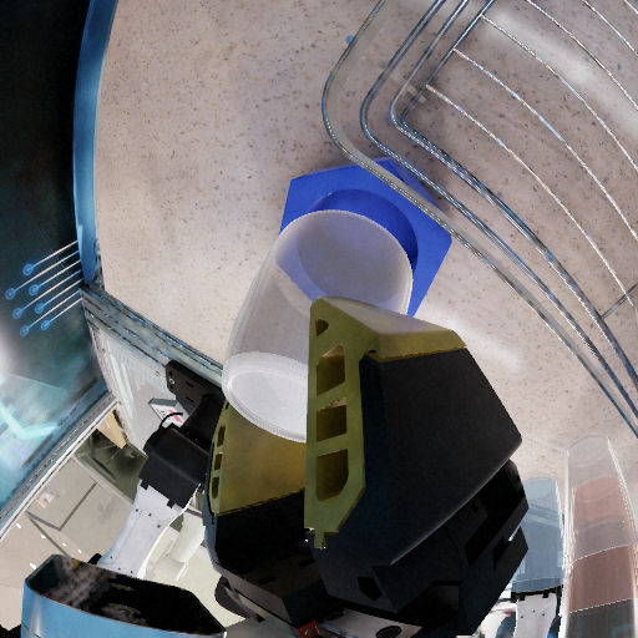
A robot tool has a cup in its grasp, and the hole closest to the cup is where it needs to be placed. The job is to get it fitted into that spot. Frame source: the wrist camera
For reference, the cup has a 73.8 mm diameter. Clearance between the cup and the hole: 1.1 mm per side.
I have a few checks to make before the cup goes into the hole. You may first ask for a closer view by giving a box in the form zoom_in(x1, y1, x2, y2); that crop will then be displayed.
zoom_in(160, 120, 520, 480)
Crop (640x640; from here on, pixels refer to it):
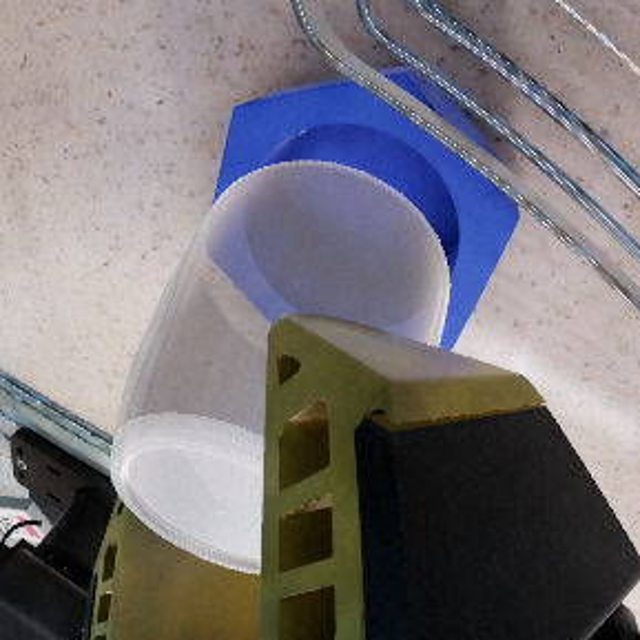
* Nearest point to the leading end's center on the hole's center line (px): (317,277)
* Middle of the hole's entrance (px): (347,233)
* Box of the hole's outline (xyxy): [244, 123, 458, 329]
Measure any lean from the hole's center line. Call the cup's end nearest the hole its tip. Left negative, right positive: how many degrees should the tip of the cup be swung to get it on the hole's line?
2.9°
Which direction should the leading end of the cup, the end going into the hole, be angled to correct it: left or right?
right
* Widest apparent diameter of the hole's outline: 222 px
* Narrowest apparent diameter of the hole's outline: 198 px
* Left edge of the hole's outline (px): (244,219)
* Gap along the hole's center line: 35.6 mm
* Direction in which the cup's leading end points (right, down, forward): [0.29, -0.66, 0.70]
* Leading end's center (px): (320,279)
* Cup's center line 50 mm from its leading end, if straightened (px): (253,378)
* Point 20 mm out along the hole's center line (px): (331,256)
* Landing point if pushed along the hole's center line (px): (350,235)
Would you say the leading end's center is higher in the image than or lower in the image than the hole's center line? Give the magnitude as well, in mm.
Lower, 0.6 mm
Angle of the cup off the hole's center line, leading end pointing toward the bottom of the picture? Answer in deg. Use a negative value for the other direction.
-8.3
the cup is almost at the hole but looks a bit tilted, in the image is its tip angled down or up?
its tip is angled up.
